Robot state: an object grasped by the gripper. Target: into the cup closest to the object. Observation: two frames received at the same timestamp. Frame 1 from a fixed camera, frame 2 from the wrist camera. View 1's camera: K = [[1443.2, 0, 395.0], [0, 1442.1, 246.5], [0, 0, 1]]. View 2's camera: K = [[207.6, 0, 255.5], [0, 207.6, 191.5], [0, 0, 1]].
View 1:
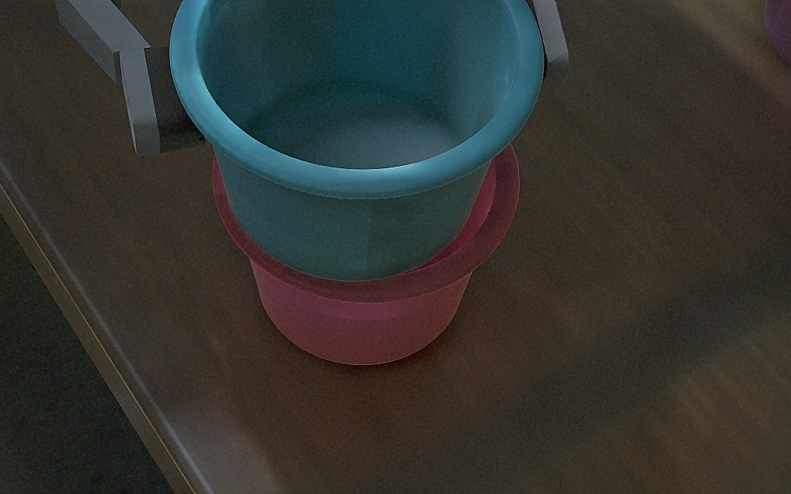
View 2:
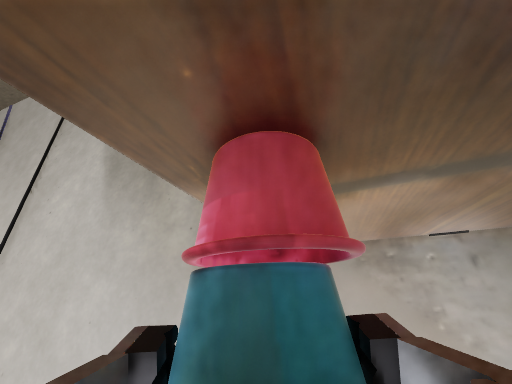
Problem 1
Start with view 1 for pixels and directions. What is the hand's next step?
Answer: Move the object 3.4 mm to the right and 5.4 mm away from the viewer. Then slide it straight in.
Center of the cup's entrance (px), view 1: (366, 167)
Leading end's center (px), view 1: (351, 179)
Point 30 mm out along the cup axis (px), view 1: (371, 81)
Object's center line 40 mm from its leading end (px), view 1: (357, 60)
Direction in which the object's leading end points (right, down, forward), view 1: [-0.06, 0.57, 0.82]
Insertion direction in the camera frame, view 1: [-0.05, 0.57, 0.82]
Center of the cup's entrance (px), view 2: (271, 261)
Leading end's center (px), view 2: (260, 269)
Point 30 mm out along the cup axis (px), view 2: (277, 351)
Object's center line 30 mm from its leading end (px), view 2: (264, 356)
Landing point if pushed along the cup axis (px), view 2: (260, 263)
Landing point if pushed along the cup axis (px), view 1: (350, 185)
